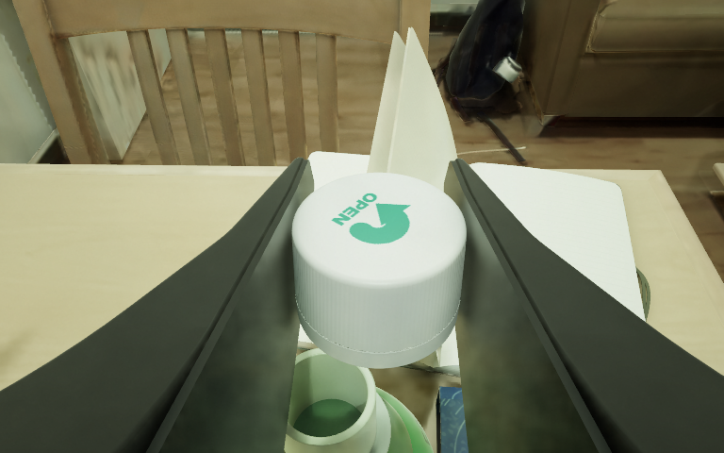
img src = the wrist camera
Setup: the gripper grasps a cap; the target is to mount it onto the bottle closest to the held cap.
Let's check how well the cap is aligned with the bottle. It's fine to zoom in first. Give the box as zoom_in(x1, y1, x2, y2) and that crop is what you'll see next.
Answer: zoom_in(180, 83, 550, 453)
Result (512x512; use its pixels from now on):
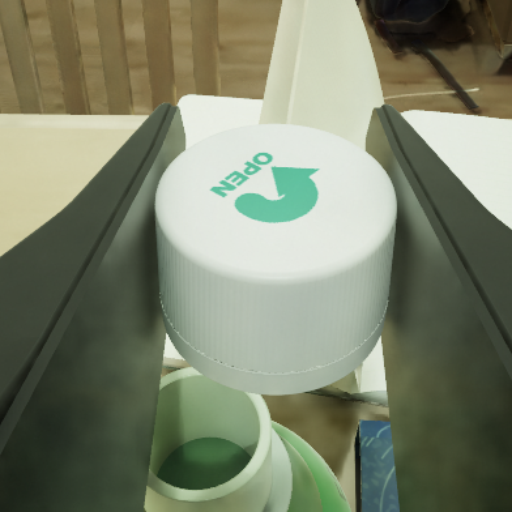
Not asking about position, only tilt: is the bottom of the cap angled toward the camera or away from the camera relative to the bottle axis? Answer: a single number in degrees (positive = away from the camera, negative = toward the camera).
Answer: -5
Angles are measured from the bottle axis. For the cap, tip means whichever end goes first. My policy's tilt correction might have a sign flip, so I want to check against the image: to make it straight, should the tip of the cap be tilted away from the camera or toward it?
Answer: The tip should be tilted away from the camera.
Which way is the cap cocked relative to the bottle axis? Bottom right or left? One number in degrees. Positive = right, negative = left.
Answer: -1
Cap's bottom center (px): (273, 301)
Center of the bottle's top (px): (198, 428)
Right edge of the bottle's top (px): (272, 422)
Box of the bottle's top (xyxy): [125, 364, 272, 502]
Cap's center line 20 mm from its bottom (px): (275, 192)
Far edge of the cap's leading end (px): (262, 226)
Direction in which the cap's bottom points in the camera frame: [0.01, 0.76, 0.65]
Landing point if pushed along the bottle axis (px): (273, 420)
